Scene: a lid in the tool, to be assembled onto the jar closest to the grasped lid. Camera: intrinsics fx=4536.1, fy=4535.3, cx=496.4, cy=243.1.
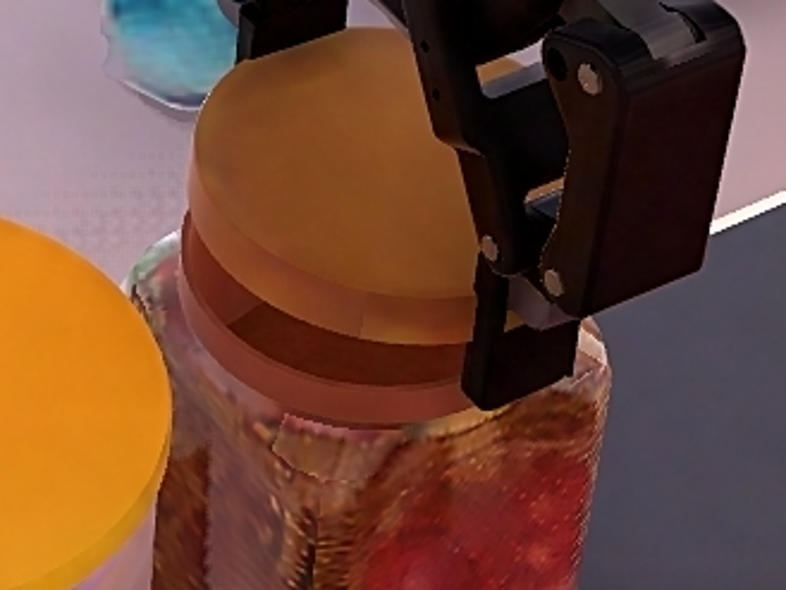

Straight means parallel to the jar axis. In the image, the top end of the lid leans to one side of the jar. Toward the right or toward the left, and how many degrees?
Toward the right, 2.5°

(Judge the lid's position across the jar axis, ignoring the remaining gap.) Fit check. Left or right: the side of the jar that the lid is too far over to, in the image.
Right

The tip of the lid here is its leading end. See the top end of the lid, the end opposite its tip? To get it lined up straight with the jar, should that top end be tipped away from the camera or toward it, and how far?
Toward the camera, 3.6 degrees.

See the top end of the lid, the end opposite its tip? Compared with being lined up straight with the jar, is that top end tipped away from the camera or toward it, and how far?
Away from the camera, 3.6 degrees.

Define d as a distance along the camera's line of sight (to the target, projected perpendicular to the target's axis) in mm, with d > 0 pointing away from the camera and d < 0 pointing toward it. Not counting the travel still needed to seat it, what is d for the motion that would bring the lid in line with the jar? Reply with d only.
4

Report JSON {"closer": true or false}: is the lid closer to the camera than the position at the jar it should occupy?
{"closer": true}
